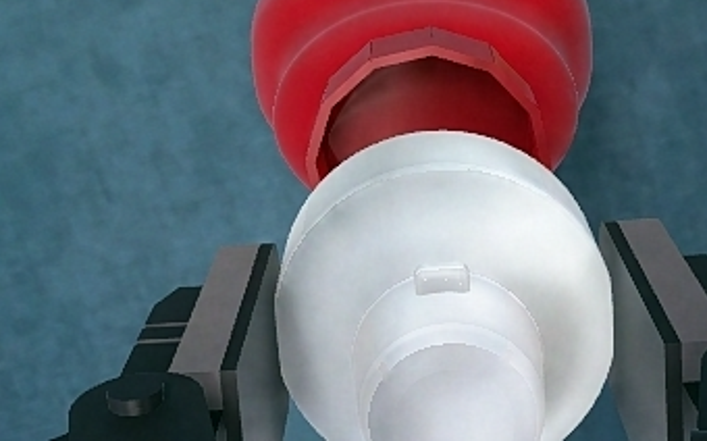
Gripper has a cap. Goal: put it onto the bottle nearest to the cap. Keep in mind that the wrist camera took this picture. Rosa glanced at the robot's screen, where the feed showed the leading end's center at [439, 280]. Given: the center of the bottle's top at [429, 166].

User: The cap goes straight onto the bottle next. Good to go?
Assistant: Not yet. Shift the cap 9.6 mm towards the camera. Then push it straight on.
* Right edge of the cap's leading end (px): [598, 270]
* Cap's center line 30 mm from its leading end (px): [450, 394]
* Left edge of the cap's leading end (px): [282, 290]
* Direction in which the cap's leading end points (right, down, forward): [0.02, -0.21, 0.98]
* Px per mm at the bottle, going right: 6.9
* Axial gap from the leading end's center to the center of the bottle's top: 18.9 mm
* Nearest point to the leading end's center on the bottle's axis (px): [432, 211]
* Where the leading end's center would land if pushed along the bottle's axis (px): [435, 228]
